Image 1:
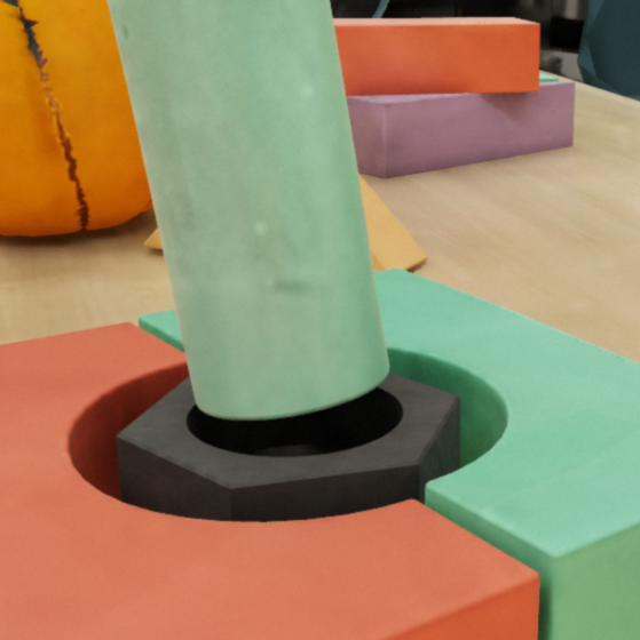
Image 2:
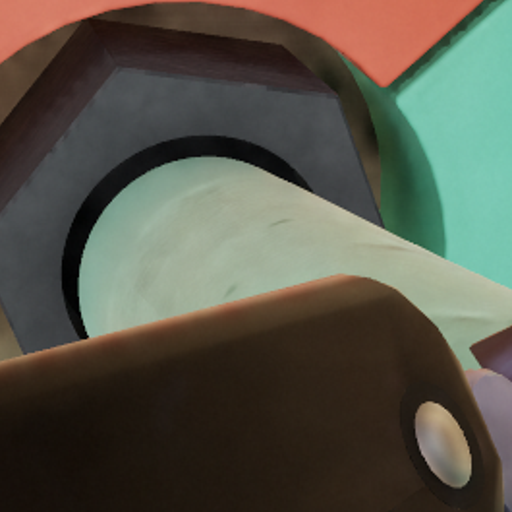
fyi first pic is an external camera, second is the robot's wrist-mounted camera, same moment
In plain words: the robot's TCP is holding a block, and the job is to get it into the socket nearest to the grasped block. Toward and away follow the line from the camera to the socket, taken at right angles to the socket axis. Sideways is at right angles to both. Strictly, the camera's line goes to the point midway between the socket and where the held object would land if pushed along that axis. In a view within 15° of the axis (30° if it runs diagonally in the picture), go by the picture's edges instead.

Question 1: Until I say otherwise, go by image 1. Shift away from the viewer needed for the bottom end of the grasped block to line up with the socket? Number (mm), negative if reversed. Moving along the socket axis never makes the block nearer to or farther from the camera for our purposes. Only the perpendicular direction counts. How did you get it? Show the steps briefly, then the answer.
Image 1: leading end at (295, 387), socket at (296, 413)
Image 2: leading end at (202, 280), socket at (199, 268)
Let g be the gap along the axis, d the offset away from image 1's camera, and s the offset to the right in image 1
s ≈ -0.1 mm
In image 1 it looks 4.9 mm out along the axis: 0.93 g + 0.38 d = 4.9
In image 2 it looks -0.5 mm across the axis (right is positive): 0.96 d - 0.28 s = -0.5
Solving: g = 5.5 mm, d = -0.6 mm
=> 0.6
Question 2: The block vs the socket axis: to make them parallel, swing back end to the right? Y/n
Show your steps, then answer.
Leading end at (295, 387)
50 mm back along its center line: (245, 130)
If it were straight, that would be at (284, 130)
The difference has a component of 39.6 px to the left
At about 5.69 px/mm, that's 39.6 / 5.69 = 7.0 mm
Its back end leans asin(7.0 / 50) = 8° that way, so its leading end points to the right
=> Yes
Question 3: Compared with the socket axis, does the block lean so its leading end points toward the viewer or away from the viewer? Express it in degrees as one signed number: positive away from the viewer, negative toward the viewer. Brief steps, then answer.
If it were straight, the block would be seen about 69° from end-on
It's seen about 73° from end-on
Its back end leans 73 - 69 = 4° away from the viewer, so its leading end points toward the viewer
=> -4
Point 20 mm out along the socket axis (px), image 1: (292, 316)
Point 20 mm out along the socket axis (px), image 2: (226, 315)
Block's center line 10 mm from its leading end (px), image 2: (218, 294)
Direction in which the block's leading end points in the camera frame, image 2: [-0.33, -0.15, 0.93]
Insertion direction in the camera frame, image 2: [-0.30, -0.30, 0.91]
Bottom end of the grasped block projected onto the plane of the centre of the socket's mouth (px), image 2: (195, 268)
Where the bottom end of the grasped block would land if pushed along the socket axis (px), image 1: (296, 414)
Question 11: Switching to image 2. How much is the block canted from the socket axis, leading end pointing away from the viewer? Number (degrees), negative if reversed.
7
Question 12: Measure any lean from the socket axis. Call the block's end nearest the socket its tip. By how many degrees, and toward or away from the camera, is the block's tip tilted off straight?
7 degrees, away from the camera.
